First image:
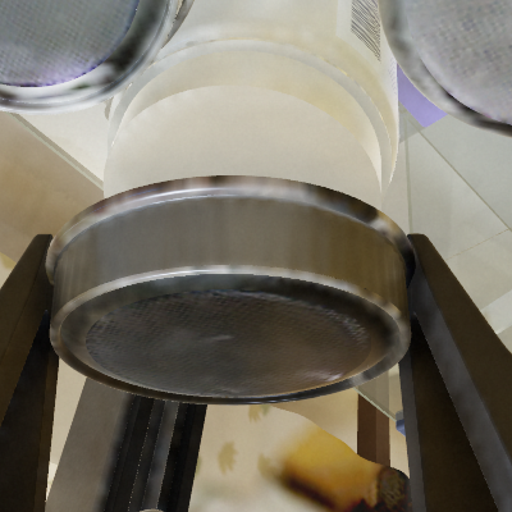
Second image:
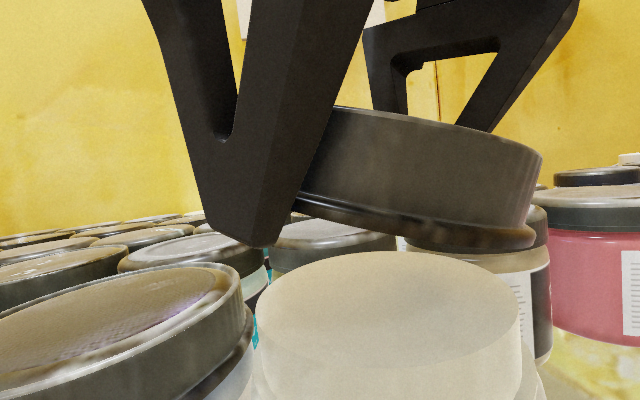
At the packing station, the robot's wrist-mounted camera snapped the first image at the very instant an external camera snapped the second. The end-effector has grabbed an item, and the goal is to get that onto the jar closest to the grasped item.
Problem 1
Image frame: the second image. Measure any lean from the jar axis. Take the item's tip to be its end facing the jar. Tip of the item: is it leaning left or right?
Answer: Left.
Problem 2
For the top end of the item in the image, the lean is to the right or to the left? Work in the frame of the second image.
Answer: right
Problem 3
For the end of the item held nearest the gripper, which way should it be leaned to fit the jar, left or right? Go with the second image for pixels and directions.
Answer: left
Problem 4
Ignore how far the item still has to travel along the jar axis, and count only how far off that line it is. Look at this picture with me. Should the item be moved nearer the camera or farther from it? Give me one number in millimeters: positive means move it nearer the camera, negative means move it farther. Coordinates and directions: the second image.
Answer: +1.0 mm
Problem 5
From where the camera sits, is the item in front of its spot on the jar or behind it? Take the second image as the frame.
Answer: behind
